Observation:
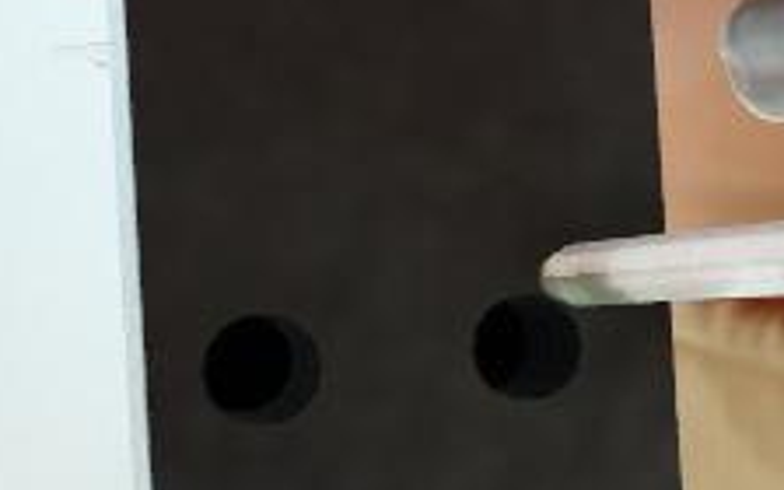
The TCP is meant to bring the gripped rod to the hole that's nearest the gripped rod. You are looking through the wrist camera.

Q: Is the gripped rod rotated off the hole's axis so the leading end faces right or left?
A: left
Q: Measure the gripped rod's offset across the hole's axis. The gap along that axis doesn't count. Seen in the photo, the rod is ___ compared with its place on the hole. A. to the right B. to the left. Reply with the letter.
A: A
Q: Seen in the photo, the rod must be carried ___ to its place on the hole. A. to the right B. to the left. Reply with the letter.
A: B
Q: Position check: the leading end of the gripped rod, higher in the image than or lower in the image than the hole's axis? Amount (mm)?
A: higher, 5 mm
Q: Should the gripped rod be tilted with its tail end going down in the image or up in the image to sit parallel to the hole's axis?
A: down
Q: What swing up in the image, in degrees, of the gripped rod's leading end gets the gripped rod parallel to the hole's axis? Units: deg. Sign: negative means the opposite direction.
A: 2
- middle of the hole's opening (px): (527, 347)
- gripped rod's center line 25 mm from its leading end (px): (723, 263)
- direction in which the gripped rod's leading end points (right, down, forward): [-0.58, 0.08, 0.81]
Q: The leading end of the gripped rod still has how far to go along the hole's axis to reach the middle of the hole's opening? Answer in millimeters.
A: Unclear when looking along the axis: probably 0 to 10 mm. A side view would settle it.
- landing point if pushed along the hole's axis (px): (551, 277)
